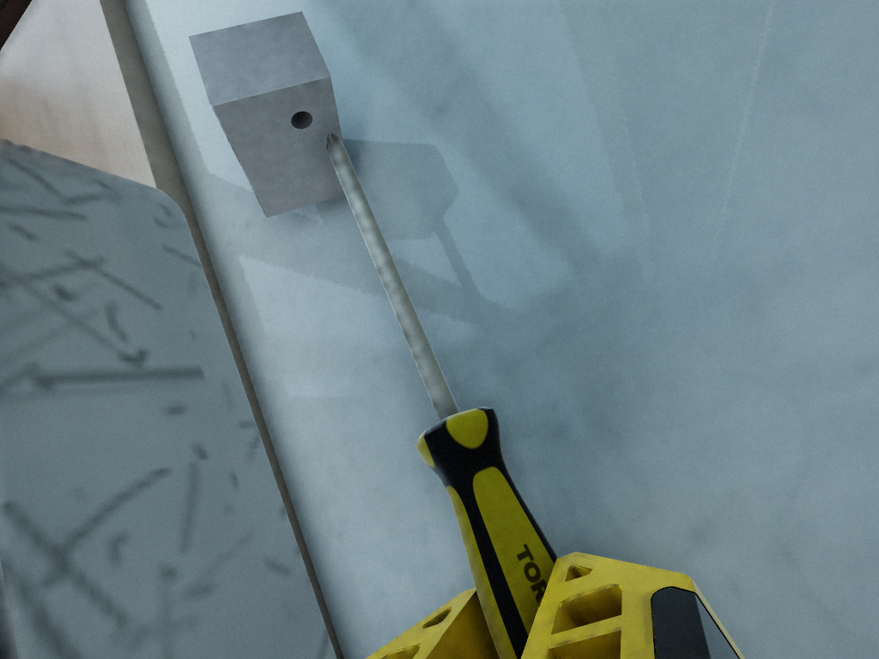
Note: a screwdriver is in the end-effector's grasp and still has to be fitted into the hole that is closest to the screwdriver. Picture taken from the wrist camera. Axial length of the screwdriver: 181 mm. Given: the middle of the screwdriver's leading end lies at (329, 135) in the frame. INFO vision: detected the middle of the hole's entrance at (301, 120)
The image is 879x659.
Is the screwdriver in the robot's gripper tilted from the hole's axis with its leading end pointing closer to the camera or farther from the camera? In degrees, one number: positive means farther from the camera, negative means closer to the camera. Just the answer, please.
-0.7

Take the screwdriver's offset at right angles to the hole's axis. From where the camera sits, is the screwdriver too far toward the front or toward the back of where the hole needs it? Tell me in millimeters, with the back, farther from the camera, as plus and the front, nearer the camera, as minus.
+3.4 mm

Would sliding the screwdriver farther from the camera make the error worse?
Yes
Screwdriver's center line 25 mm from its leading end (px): (357, 201)
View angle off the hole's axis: 43.6 deg
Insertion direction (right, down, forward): [-0.38, -0.87, 0.32]
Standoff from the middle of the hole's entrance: 5.4 mm
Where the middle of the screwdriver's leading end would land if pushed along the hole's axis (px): (324, 121)
